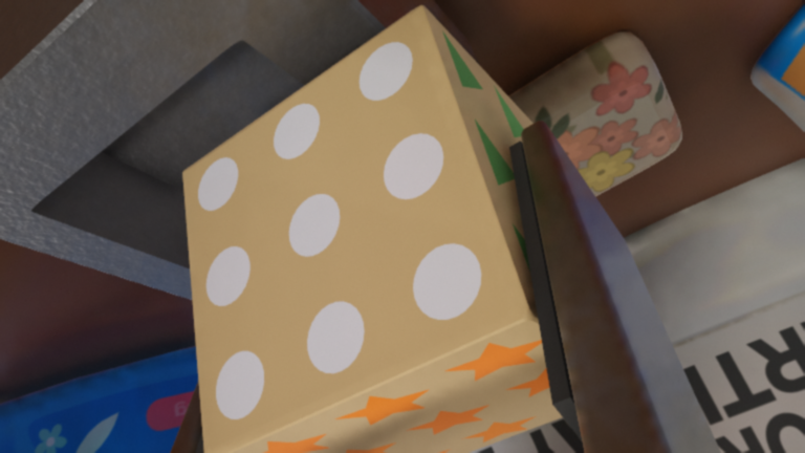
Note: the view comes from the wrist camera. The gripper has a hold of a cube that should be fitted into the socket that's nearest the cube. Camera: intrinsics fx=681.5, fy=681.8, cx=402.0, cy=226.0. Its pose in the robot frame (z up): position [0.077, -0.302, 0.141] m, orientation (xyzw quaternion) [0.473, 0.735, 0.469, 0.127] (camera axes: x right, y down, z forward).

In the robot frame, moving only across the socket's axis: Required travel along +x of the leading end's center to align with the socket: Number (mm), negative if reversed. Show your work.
Move right ≈ -29.6 mm, along [-0.56, 0.83, 0.00]
Move to the far side ≈ 10.6 mm, along [0.83, 0.56, 0.00]
x: -29.6 × -0.56 + 10.6 × 0.83 = 25.4 mm
So: 25.4
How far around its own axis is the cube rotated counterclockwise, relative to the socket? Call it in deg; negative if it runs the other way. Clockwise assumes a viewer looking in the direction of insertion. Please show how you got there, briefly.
Across its leading end, its midline runs from (281, 216) to (497, 83)
Matched to the socket, that would run from (280, 215) to (497, 83)
So it's rolled about 1° counterclockwise
So: 1
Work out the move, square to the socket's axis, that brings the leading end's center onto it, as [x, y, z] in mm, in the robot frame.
[25.5, -18.4, 0.0]
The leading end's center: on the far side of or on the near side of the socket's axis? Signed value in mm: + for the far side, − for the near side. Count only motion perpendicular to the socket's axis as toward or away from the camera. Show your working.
Leading end at (380, 154), socket at (242, 191)
Gap along the axis ≈ 7.1 mm
Pushed straight in, it lands at (372, 128)
Its miss has a component of 32.1 px to the near side
Scale that way ≈ 3.03 px/mm
Offset = 32.1 / 3.03 = 10.6 mm
So: -10.6
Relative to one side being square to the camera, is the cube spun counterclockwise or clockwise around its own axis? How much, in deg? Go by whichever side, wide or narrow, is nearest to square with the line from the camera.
counterclockwise, 27°
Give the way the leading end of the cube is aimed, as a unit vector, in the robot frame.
[-0.05, 0.01, -1.00]
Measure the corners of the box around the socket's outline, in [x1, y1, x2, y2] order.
[28, 37, 422, 288]
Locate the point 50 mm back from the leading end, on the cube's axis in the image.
(443, 393)
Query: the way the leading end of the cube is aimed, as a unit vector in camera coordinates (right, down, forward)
[-0.22, -0.84, 0.50]
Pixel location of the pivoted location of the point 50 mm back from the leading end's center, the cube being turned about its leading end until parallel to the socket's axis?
(454, 386)
